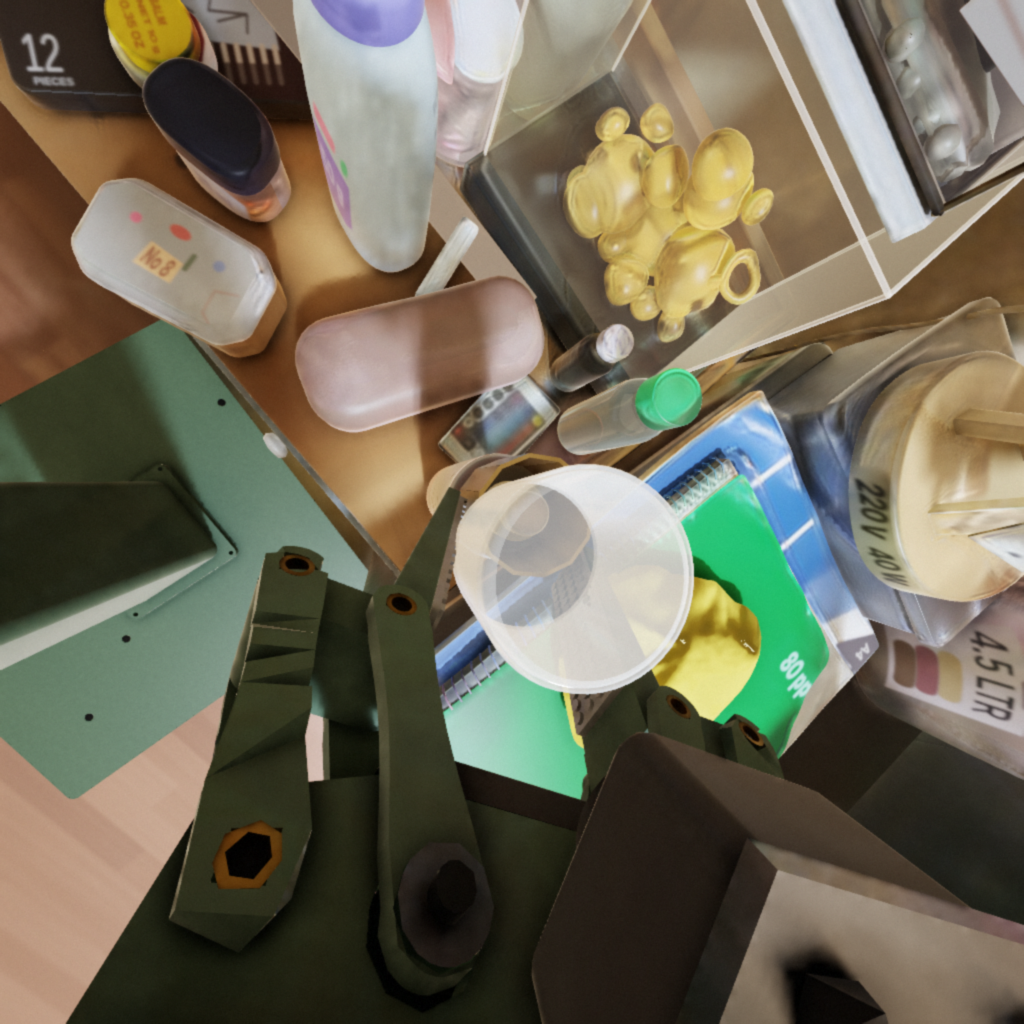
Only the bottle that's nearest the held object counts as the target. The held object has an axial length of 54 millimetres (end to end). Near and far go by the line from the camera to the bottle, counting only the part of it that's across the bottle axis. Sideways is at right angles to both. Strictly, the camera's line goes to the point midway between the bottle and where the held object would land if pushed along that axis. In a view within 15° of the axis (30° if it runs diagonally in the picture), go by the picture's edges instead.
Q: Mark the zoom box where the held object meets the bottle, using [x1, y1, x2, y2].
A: [440, 450, 730, 740]
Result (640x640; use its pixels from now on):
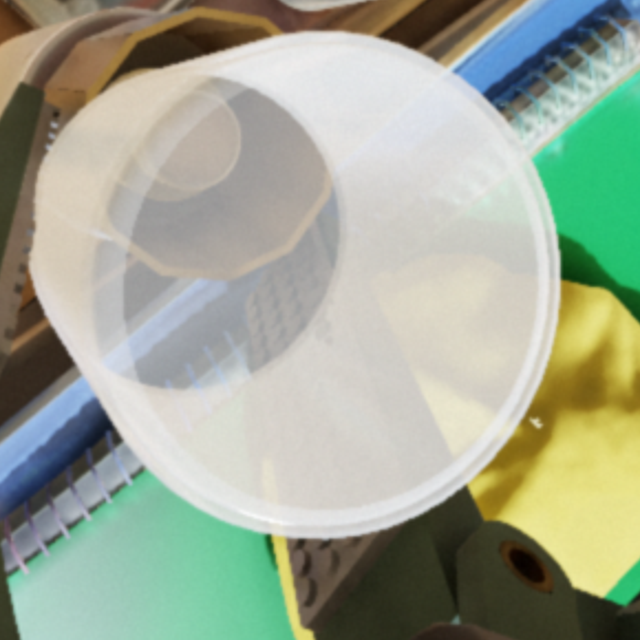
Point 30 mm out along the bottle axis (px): (293, 166)
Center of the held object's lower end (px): (191, 231)
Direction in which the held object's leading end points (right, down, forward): [-0.21, 0.00, 0.98]
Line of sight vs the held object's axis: 15°
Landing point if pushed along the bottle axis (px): (182, 226)
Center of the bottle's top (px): (213, 146)
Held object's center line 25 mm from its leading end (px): (244, 251)
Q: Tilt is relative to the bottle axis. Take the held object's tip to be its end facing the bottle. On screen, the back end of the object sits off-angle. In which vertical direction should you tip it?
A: Down
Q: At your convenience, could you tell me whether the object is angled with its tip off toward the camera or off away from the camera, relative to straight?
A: Away
